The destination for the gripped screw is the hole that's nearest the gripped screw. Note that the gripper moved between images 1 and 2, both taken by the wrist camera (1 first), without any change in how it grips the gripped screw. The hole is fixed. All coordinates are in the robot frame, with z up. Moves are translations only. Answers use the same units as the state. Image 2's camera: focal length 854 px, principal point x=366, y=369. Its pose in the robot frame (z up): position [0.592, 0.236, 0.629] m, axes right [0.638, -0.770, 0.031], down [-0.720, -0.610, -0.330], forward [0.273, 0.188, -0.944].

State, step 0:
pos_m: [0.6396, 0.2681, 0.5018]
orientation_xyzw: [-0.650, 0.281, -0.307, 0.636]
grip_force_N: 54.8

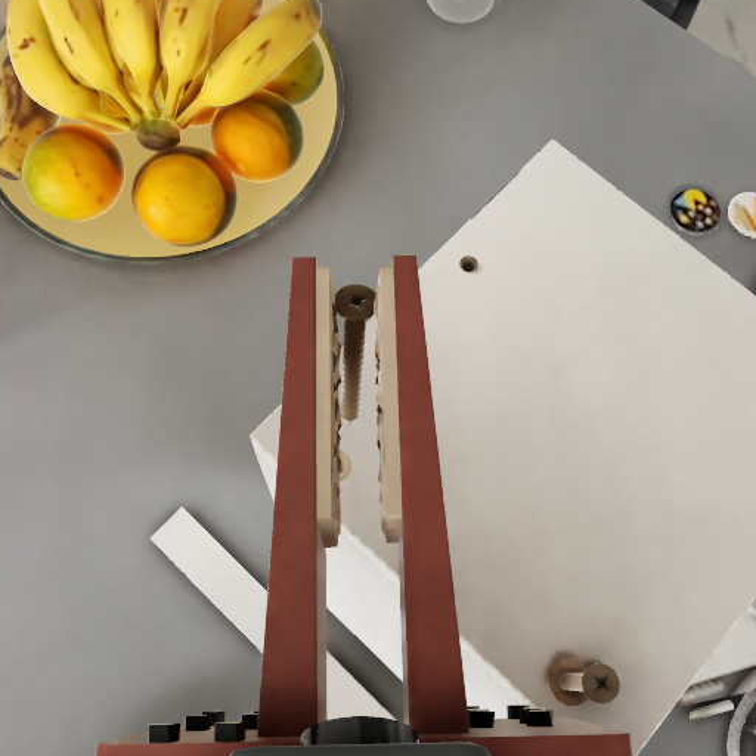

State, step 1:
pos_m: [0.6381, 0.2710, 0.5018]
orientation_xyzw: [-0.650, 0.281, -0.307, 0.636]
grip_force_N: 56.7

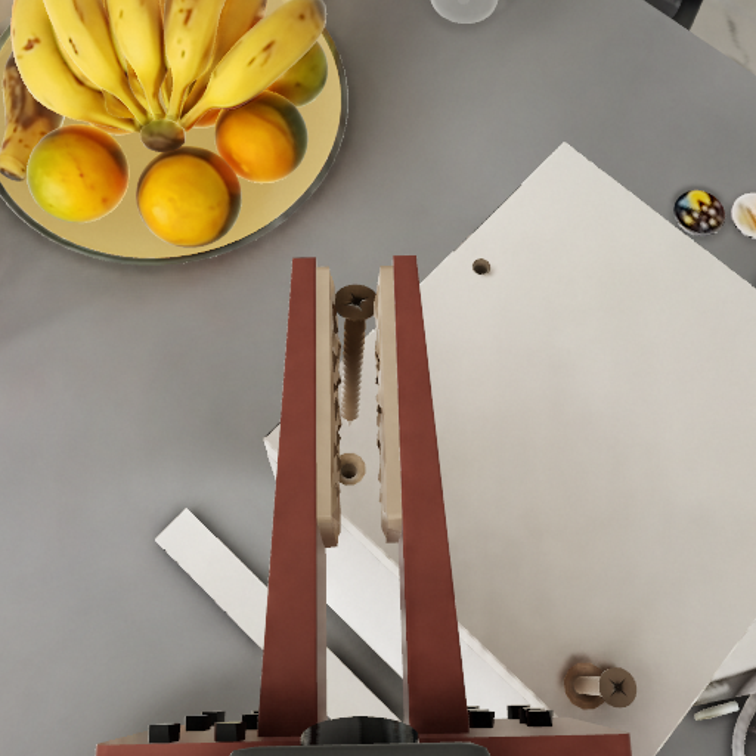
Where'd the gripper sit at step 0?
[0.6396, 0.2681, 0.5018]
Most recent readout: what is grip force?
56.7 N
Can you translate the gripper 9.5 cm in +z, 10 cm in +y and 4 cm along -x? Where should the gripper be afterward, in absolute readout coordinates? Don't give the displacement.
[0.5981, 0.3710, 0.5968]
